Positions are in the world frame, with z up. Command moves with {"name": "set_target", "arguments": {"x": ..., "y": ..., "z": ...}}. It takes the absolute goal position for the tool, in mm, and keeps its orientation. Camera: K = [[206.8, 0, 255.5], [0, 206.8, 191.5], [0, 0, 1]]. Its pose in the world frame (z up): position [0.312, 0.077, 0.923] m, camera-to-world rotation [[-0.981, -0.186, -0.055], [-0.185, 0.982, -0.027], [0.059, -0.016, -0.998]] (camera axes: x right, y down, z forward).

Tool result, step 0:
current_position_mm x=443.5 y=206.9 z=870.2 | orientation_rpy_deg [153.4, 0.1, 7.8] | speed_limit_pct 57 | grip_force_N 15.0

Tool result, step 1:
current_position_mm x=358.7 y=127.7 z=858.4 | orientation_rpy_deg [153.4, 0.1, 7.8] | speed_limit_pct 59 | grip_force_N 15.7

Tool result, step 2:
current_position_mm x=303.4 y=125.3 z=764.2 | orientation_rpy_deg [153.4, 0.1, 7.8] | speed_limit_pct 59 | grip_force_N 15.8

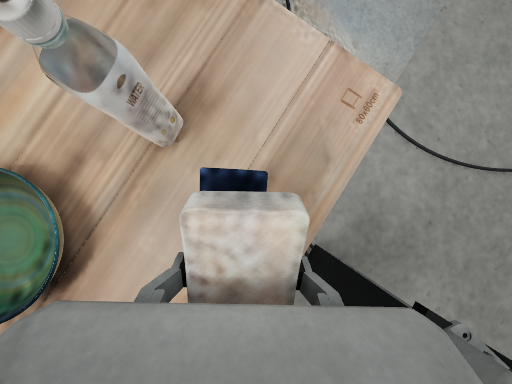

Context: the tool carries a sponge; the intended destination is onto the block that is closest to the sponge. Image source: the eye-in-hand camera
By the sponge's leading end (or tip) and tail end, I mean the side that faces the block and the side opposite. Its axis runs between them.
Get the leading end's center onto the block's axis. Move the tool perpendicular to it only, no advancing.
{"name": "set_target", "arguments": {"x": 314.8, "y": 116.9, "z": 764.2}}
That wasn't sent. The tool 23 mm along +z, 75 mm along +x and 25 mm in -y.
{"name": "set_target", "arguments": {"x": 378.4, "y": 100.3, "z": 787.2}}
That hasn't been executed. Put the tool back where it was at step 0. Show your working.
Now at x=303.4 y=125.3 z=764.2
Move by x=140.1 y=81.6 z=106.0
x: 303.4 + 140.1 = 443.5
y: 125.3 + 81.6 = 206.9
z: 764.2 + 106.0 = 870.2
Final answer: {"name": "set_target", "arguments": {"x": 443.5, "y": 206.9, "z": 870.2}}
